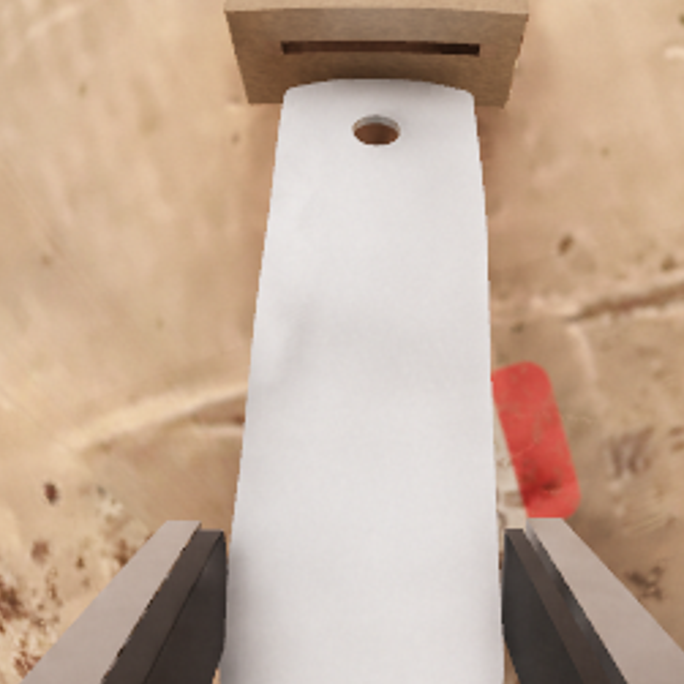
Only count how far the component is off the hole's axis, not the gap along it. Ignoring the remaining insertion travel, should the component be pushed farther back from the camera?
No.

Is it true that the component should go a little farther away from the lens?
No

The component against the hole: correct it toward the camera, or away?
toward the camera

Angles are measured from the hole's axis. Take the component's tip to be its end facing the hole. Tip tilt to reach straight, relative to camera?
13° toward the camera.
